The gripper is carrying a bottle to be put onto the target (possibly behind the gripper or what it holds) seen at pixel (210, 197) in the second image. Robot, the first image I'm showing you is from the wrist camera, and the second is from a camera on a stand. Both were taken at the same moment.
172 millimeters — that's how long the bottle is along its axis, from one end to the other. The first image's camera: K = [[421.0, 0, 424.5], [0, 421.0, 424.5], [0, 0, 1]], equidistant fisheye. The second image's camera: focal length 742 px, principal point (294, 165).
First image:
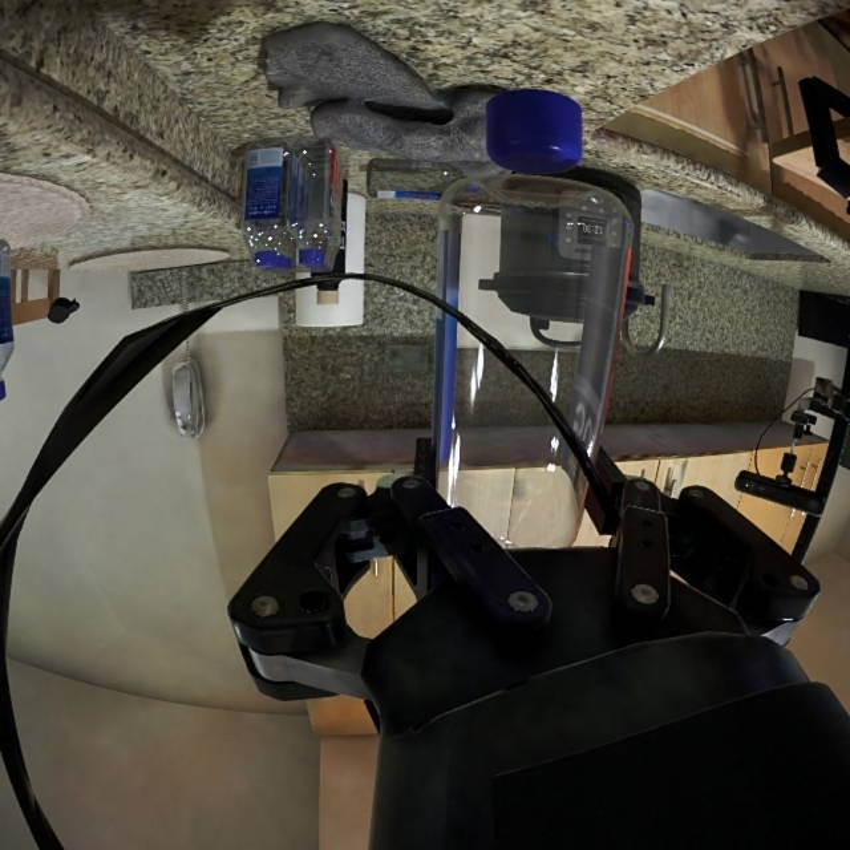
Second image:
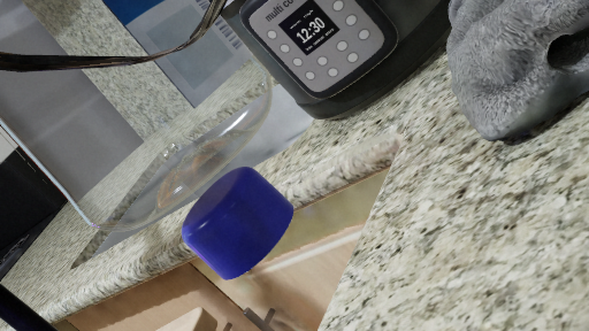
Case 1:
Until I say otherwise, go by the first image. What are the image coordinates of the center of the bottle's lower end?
(534, 185)
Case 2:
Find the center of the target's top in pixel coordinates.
(534, 163)
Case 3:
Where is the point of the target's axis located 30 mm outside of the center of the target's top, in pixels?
(533, 253)
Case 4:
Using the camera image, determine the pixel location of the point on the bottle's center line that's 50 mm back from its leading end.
(525, 327)
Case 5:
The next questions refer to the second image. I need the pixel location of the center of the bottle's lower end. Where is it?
(204, 172)
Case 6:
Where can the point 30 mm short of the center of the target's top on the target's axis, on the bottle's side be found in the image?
(137, 128)
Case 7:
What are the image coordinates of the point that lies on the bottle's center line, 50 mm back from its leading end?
(94, 45)
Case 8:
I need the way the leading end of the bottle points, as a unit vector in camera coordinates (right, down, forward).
[0.63, 0.76, 0.18]
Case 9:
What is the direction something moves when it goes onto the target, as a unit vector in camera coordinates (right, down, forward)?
[0.68, 0.68, 0.29]
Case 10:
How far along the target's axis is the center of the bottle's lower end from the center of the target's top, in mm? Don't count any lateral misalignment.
5 mm
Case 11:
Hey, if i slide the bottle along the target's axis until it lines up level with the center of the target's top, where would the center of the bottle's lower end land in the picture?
(216, 183)
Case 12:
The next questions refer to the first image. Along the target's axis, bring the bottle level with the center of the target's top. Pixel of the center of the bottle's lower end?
(534, 171)
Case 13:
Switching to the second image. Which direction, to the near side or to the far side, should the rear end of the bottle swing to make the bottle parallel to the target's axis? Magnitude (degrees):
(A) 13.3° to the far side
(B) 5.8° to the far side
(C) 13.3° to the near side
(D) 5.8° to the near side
D
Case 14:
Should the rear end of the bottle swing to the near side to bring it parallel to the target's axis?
yes
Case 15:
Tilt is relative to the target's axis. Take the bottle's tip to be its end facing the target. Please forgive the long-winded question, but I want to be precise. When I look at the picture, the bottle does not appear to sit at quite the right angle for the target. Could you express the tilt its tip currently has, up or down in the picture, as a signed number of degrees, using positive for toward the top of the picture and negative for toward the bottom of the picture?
-5.5°
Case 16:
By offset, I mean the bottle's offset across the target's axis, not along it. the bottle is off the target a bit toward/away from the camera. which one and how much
away, 7 mm
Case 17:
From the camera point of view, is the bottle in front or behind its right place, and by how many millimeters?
Behind, 7 mm
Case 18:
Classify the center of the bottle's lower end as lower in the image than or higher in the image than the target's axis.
higher
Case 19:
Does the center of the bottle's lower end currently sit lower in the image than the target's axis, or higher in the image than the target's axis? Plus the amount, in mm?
higher, 4 mm
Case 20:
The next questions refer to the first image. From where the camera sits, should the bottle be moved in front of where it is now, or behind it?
in front
